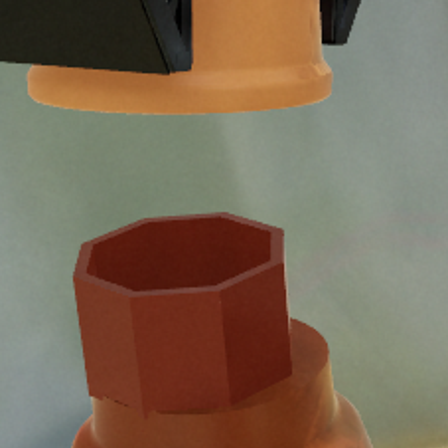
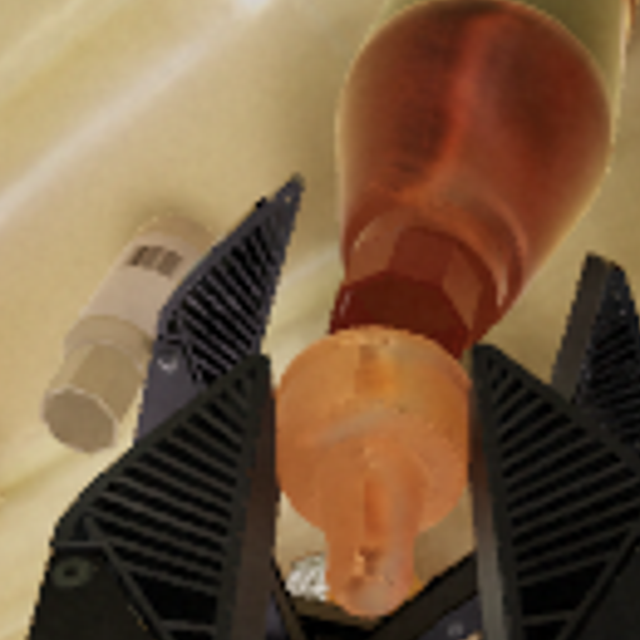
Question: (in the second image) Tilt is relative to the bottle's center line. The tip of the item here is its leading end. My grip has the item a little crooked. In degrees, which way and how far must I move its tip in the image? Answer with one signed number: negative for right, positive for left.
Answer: -11°
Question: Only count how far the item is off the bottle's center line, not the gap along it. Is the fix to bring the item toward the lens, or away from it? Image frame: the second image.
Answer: Toward the lens, 2 mm.
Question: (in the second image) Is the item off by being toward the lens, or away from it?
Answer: Away from the lens, 2 mm.
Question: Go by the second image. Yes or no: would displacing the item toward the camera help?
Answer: Yes
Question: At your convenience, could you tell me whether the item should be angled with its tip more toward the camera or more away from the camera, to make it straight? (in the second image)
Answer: Toward
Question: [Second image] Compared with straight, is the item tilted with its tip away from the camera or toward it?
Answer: It's tilted with its tip away from the camera.
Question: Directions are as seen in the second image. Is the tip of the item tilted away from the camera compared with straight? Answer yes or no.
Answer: yes
